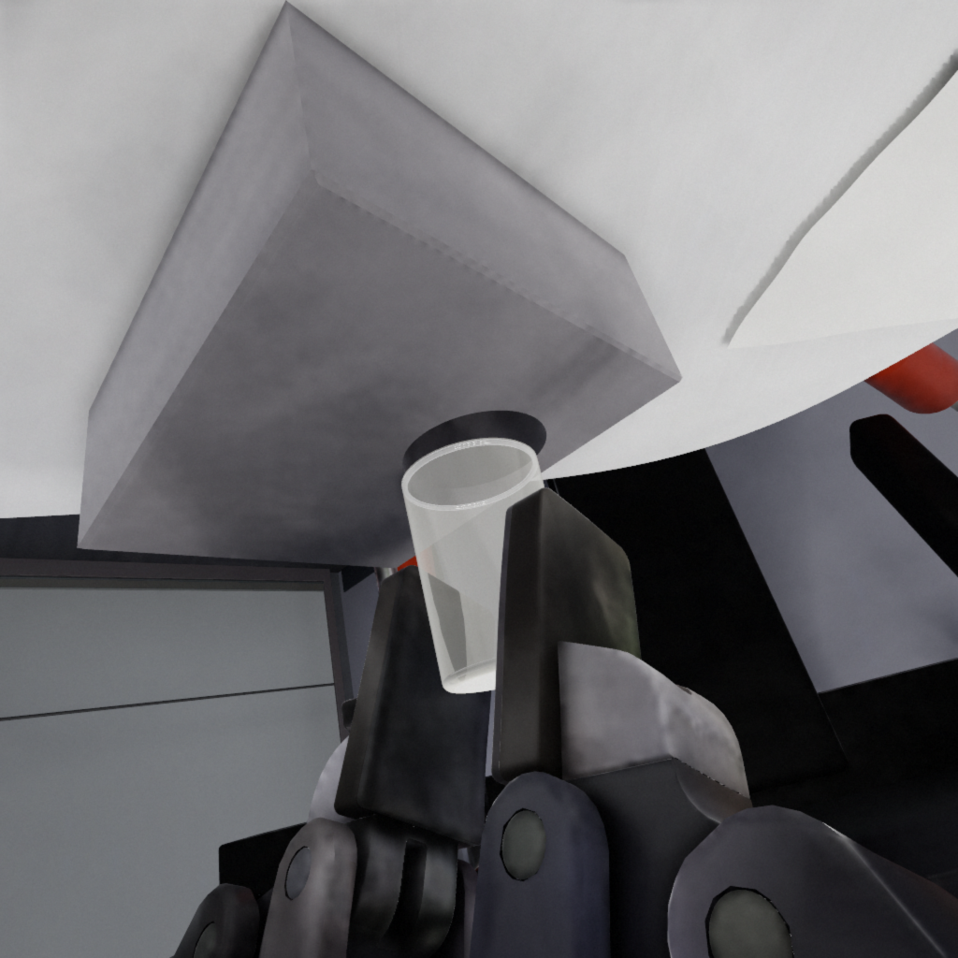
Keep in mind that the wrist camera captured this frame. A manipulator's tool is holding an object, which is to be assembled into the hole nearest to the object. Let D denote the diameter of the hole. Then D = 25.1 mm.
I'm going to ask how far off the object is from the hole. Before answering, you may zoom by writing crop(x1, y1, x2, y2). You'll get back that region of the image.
crop(310, 370, 600, 660)
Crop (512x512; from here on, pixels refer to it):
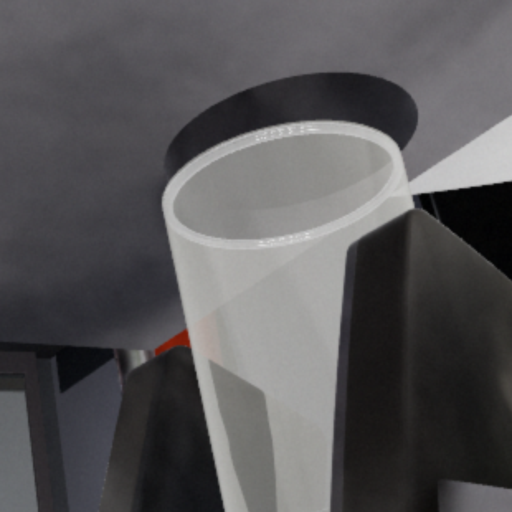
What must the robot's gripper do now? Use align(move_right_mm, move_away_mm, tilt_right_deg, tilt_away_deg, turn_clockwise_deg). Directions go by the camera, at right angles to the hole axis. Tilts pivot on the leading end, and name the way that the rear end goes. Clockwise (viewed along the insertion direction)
align(1.8, -3.4, 1, 1, 0)
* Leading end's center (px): [283, 186]
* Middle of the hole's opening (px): [292, 148]
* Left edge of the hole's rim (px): [166, 179]
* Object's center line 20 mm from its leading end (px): [327, 379]
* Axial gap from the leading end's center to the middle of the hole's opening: 0.21 cm
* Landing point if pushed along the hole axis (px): [278, 168]
